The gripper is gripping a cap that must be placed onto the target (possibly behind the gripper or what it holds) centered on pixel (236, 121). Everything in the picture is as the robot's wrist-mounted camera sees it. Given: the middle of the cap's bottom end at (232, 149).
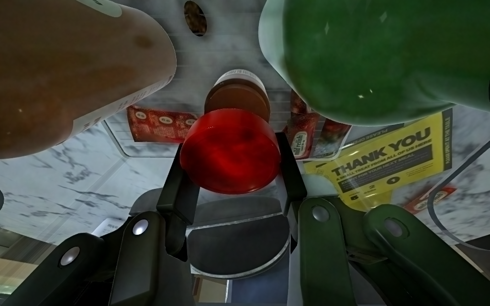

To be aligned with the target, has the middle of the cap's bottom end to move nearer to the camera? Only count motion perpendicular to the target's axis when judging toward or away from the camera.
Yes
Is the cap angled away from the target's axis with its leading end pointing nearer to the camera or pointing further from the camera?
Nearer
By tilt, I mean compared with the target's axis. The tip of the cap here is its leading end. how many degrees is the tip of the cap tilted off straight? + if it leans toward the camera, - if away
+5°
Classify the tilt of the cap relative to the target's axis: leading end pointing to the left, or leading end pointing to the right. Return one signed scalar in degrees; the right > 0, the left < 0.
-2
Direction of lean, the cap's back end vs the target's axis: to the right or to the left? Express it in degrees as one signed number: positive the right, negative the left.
2
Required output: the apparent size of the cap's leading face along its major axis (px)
90 px
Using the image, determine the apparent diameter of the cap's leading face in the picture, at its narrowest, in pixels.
69 px
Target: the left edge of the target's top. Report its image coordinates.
(203, 116)
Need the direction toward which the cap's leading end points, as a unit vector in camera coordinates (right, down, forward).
[0.00, -0.68, 0.74]
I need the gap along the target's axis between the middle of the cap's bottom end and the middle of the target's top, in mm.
24.0 mm
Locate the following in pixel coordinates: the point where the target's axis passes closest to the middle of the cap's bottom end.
(233, 143)
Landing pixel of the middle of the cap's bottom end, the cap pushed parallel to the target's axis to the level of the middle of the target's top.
(235, 127)
